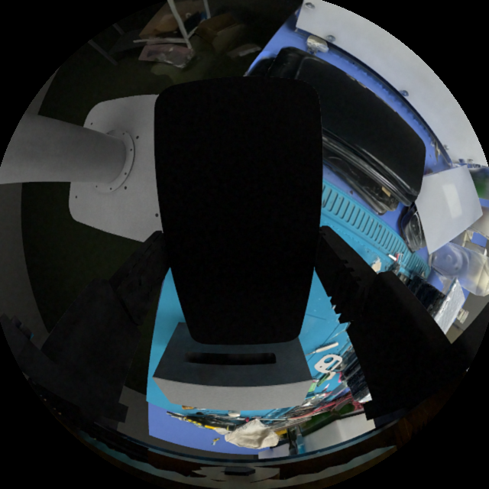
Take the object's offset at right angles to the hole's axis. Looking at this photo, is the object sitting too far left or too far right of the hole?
It's sitting too far right.
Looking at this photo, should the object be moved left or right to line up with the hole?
It should be moved left.
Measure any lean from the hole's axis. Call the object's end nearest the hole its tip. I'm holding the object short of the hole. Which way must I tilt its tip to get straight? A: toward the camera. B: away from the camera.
A
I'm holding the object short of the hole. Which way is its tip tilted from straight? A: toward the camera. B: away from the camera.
B
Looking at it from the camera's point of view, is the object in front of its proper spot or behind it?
front
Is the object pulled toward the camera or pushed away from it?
pulled
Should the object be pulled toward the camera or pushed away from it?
pushed
